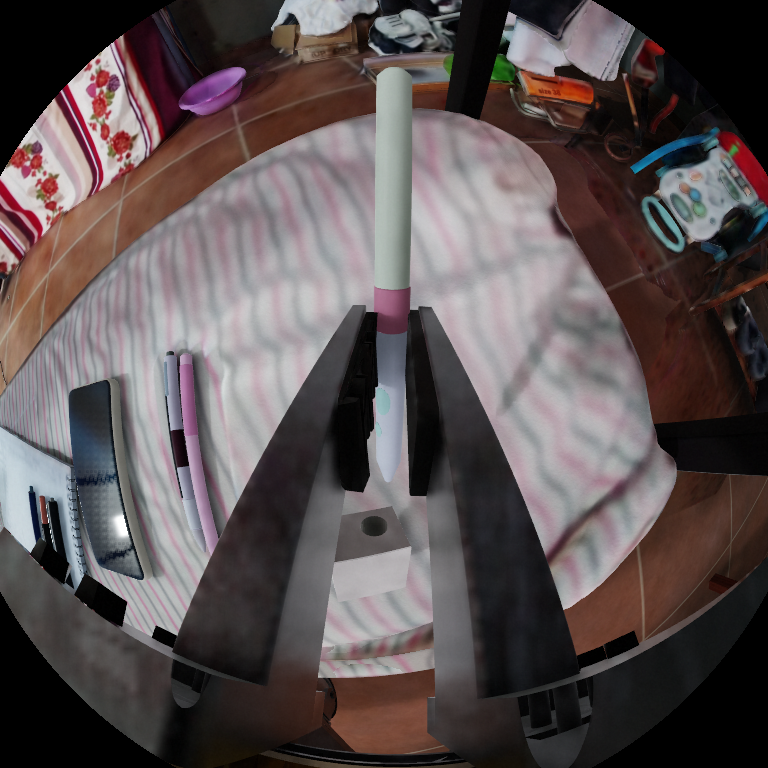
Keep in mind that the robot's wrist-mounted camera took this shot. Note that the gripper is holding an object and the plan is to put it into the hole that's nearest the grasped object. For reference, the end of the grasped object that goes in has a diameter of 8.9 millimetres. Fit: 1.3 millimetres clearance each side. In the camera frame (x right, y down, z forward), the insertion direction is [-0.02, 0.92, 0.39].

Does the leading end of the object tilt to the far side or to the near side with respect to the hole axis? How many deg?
far side, 9.1°
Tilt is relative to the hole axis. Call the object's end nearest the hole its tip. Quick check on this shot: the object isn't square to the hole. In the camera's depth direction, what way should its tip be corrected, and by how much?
Toward the camera, 9.1°
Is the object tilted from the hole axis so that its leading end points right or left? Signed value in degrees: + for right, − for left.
0.7
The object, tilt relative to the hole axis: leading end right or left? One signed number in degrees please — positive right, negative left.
0.7
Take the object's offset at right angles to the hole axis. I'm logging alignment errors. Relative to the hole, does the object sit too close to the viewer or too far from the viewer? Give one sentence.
It sits too far from the viewer.
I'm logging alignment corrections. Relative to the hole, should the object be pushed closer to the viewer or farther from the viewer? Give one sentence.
It should be pushed closer to the viewer.
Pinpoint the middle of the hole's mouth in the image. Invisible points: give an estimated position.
[374, 525]
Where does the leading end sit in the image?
[388, 479]
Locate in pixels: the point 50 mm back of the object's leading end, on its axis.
[390, 366]
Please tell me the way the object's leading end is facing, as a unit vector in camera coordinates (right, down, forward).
[-0.01, 0.85, 0.53]
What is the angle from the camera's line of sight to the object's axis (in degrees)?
39.7°
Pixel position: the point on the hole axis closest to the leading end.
[374, 489]
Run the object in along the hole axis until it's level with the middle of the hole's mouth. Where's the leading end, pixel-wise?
[386, 516]
